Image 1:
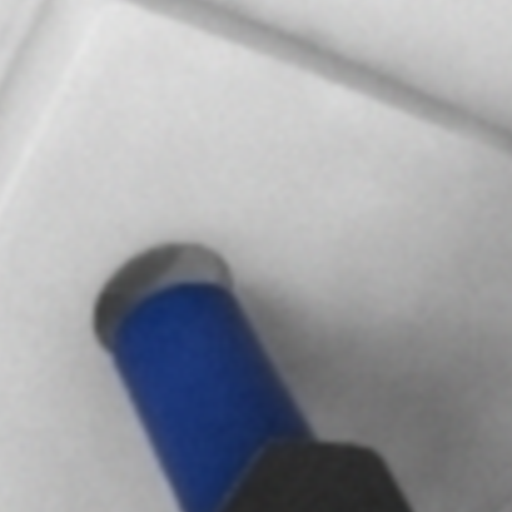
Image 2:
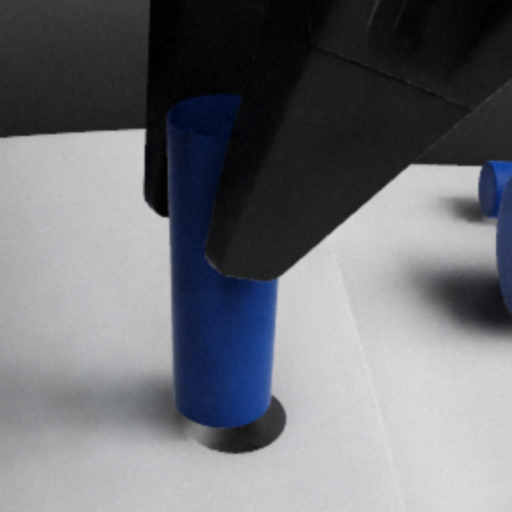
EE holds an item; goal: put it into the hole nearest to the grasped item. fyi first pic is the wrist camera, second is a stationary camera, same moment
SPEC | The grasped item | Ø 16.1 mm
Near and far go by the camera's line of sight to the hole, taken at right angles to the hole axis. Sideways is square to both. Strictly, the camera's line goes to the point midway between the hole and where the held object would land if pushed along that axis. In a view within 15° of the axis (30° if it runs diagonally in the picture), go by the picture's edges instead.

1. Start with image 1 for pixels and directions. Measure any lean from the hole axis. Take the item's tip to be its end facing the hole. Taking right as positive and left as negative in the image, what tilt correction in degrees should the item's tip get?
-3°
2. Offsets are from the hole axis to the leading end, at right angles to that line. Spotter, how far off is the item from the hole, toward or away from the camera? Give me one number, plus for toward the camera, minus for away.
-2.8 mm
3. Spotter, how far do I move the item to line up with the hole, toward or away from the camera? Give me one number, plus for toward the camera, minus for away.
+2.8 mm
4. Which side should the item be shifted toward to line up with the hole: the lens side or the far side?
the lens side
